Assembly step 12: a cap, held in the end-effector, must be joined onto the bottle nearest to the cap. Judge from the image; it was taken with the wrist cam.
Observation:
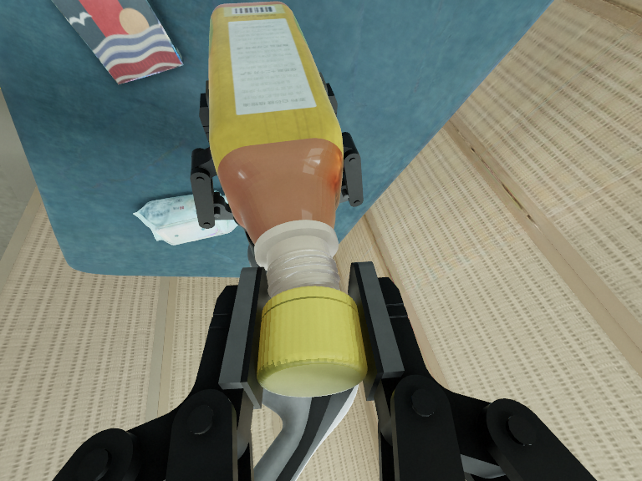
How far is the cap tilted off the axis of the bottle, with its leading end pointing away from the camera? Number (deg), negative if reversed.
+12
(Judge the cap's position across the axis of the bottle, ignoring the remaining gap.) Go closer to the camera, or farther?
Farther.
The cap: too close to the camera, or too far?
Too close
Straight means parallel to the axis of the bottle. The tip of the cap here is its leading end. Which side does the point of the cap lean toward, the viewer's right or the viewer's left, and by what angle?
The viewer's right, 8°
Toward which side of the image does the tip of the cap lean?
Right
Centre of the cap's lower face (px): (310, 312)
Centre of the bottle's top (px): (306, 297)
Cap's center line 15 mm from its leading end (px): (312, 358)
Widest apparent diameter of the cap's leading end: 94 px
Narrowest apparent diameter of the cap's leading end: 49 px
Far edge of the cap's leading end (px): (313, 333)
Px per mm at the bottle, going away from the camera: 1.0
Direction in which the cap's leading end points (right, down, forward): [-0.07, -0.71, 0.70]
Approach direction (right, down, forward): [-0.22, -0.82, 0.53]
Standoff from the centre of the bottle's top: 7.5 mm
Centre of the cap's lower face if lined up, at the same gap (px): (310, 317)
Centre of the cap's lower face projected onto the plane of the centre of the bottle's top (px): (305, 291)
